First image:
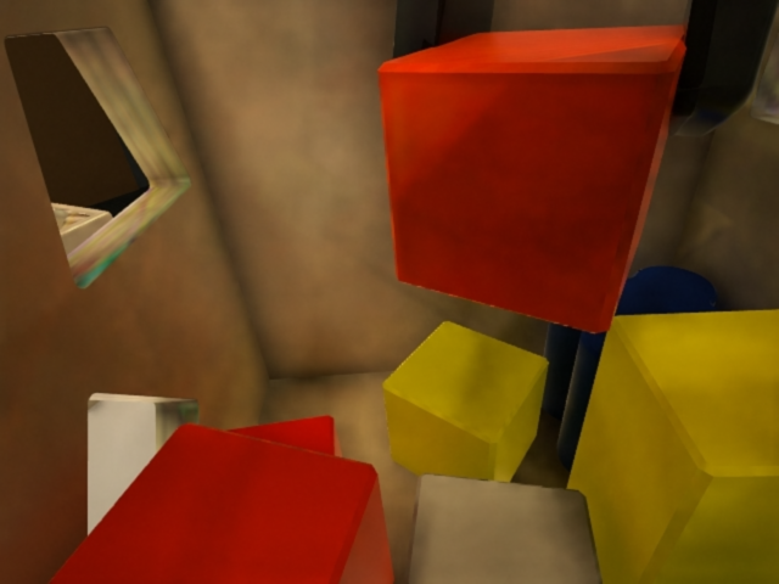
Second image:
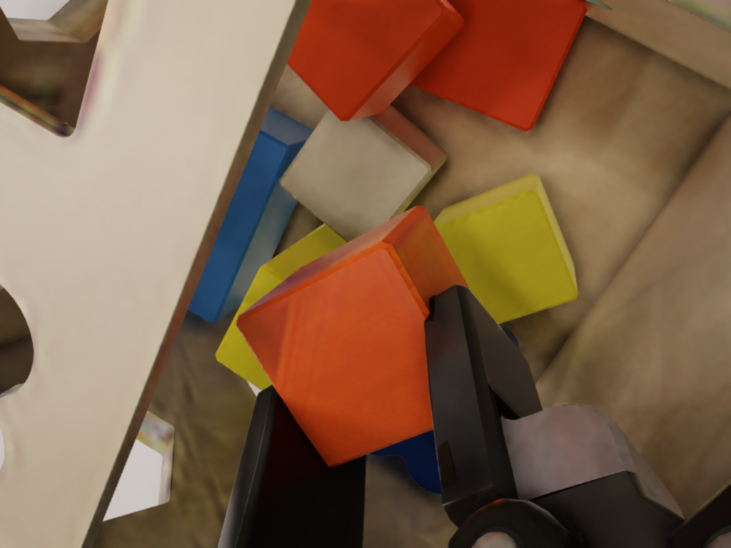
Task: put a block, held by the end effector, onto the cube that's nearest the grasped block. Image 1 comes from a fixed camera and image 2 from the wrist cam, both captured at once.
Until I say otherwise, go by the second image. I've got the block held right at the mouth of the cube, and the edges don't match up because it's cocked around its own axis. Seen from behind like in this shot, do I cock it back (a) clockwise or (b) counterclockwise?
a
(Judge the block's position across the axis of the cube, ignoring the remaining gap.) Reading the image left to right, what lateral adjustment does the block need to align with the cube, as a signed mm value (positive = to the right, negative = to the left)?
+17 mm
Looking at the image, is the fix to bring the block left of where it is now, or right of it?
The fix is to bring it right.
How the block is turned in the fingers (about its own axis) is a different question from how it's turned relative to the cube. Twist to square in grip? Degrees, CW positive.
-4°
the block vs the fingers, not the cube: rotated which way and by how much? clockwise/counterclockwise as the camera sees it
clockwise, 4°
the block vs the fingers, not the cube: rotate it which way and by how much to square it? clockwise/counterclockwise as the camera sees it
counterclockwise, 4°
